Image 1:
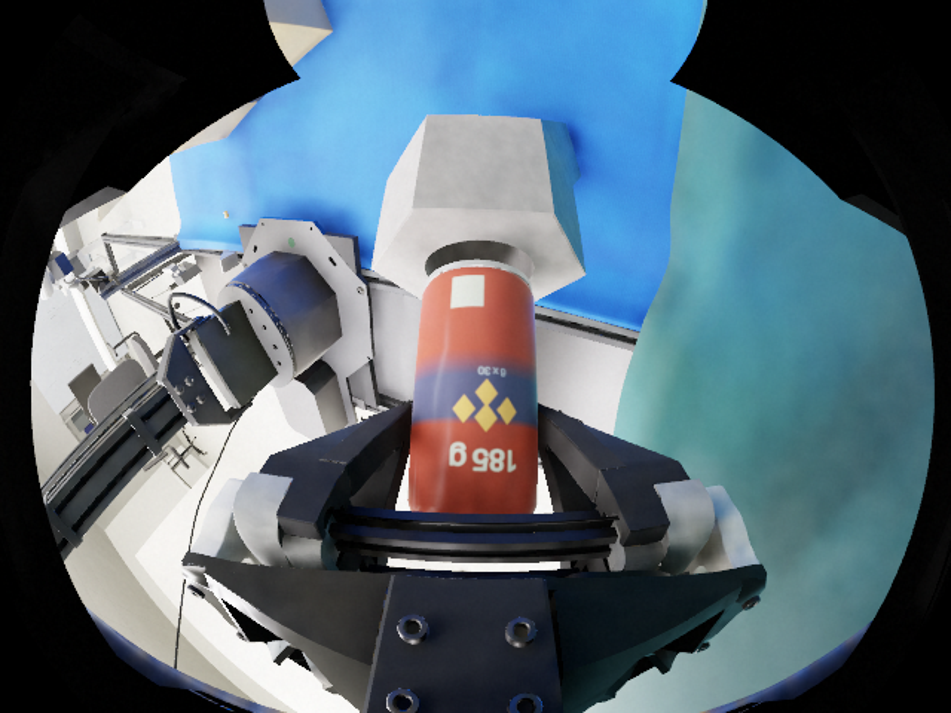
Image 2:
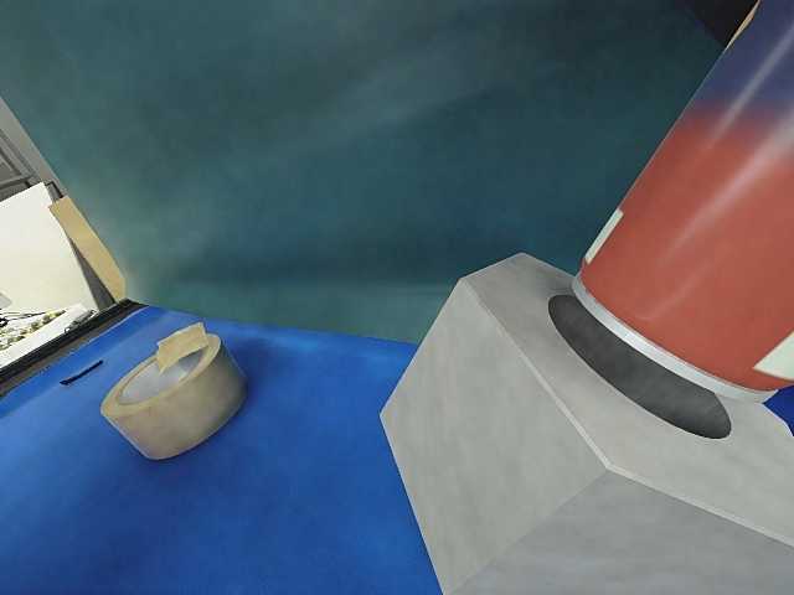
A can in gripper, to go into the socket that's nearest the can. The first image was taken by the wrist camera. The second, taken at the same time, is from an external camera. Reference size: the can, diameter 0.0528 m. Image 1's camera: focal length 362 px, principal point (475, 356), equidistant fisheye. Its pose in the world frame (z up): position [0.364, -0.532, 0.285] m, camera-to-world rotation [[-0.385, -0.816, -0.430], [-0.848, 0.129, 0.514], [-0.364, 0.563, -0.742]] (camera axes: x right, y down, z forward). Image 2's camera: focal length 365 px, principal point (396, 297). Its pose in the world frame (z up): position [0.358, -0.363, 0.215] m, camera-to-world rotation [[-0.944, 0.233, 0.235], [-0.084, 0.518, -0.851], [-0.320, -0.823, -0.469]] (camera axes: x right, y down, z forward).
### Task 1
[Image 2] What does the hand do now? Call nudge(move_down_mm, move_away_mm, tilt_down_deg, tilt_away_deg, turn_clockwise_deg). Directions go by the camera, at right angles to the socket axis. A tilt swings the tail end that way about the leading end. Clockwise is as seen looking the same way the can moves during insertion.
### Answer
nudge(-0.3, 0.2, 4, 1, 0)
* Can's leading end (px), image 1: (478, 289)
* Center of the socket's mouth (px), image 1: (479, 270)
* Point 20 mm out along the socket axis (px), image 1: (478, 307)
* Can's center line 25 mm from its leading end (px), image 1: (477, 337)
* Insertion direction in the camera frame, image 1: [0.02, -0.96, 0.27]
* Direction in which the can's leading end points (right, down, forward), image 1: [0.03, -0.94, 0.33]
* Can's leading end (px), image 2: (660, 328)
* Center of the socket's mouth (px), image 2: (632, 353)
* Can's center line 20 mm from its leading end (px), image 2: (716, 265)
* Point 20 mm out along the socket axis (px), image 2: (687, 300)
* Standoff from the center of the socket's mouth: 10 mm
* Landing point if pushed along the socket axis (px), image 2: (633, 354)
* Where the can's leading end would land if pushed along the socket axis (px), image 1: (478, 270)
